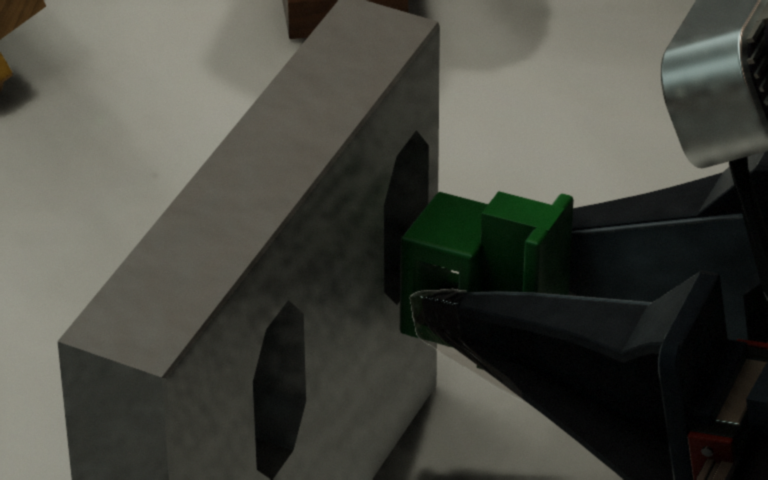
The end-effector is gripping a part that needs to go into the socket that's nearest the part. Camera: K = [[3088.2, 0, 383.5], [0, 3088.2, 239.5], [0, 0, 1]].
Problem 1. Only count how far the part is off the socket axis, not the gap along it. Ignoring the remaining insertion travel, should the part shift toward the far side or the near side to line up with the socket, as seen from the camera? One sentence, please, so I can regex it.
It should shift toward the near side.

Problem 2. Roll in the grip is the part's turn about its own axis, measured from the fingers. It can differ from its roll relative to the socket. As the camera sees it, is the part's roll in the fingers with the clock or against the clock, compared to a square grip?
with the clock

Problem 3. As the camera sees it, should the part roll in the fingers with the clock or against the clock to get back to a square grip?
against the clock

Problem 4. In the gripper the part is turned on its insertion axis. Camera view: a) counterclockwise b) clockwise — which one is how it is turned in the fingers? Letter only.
b

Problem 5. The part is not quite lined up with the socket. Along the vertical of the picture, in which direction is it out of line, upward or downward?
Downward

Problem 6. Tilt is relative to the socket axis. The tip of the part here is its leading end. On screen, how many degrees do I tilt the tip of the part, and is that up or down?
3°, up

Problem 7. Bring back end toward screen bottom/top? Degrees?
Toward screen bottom, 3°
